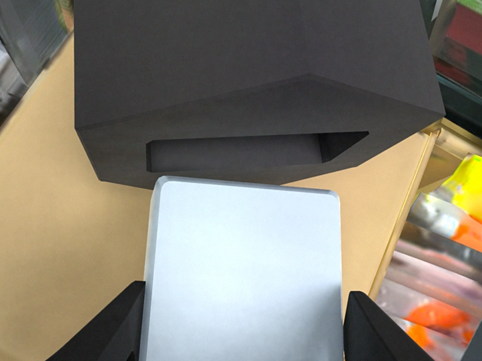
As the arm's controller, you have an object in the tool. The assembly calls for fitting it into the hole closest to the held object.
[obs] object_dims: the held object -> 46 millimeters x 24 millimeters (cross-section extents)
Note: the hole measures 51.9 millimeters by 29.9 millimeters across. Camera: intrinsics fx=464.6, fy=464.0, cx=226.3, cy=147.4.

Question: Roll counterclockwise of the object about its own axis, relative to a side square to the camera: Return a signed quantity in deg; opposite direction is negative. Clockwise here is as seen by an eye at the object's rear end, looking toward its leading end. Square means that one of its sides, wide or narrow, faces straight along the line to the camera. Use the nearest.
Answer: -13

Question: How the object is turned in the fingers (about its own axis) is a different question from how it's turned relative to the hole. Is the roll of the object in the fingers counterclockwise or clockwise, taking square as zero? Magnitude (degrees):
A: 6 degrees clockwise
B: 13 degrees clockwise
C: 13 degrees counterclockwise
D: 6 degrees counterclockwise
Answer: B

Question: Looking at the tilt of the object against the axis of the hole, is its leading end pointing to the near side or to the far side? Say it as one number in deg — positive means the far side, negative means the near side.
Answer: 1

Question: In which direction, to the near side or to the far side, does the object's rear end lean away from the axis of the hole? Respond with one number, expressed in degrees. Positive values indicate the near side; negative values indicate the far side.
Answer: 1

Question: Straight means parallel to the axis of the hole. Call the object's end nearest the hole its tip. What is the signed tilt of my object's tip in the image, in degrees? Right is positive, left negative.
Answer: 8°

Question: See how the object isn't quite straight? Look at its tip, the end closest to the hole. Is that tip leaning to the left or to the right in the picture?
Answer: Right

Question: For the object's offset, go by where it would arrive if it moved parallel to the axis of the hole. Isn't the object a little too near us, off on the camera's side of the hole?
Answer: No

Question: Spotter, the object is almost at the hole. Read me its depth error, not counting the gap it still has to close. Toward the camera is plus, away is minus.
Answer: -8.1 mm

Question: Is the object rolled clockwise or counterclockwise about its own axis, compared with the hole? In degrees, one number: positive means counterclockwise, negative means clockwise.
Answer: -2
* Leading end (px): (241, 188)
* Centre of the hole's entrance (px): (251, 153)
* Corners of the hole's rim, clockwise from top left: (145, 140), (374, 130), (327, 163), (146, 173)
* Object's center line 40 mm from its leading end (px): (235, 353)
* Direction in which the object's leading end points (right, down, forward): [0.04, -0.96, 0.28]
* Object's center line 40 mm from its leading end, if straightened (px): (258, 352)
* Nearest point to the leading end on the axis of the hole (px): (254, 181)
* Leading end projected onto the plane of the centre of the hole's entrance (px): (239, 162)
